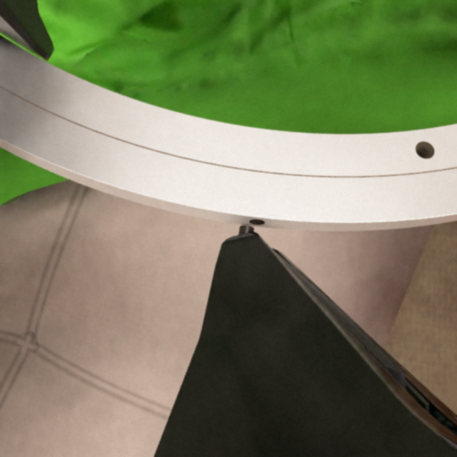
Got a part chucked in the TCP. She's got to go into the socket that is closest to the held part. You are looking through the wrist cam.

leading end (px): (246, 227)

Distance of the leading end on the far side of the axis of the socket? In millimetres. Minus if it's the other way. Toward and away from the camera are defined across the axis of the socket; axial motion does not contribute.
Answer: +2.1

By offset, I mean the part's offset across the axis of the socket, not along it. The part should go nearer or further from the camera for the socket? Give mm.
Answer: Nearer, 2.1 mm.
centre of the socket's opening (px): (257, 222)
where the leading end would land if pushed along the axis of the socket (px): (247, 223)

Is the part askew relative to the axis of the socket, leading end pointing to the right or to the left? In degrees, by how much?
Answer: right, 2.1°
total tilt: 2.1°
